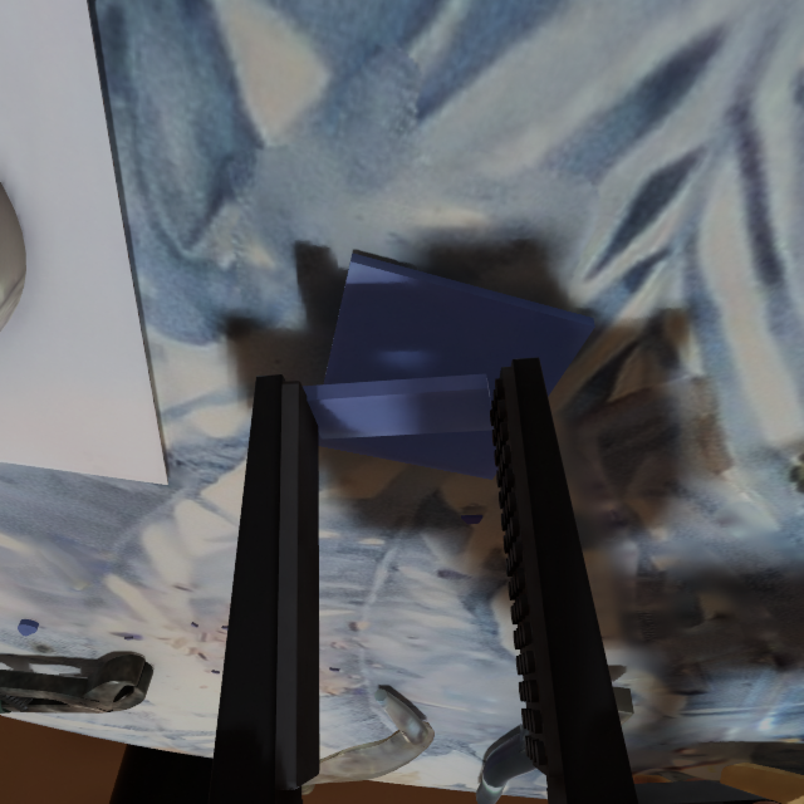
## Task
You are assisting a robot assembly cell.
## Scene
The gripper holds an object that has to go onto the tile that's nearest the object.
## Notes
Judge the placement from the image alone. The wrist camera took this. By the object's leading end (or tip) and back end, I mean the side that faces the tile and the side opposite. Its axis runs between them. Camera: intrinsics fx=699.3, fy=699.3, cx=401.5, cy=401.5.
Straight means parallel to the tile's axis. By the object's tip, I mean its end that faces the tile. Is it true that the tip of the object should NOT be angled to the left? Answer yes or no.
yes
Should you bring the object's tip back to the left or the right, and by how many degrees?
The right, 6°
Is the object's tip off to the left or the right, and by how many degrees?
The left, 6°
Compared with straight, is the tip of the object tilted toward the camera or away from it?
The tip is tilted 17° toward the camera.
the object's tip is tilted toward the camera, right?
yes
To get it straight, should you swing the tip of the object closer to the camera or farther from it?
farther
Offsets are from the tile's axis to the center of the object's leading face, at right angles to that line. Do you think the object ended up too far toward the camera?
Yes
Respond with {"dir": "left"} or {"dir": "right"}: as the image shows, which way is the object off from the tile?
{"dir": "left"}
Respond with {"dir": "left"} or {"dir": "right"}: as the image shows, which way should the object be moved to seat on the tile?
{"dir": "right"}
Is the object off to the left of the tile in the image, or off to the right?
It's off to the left.
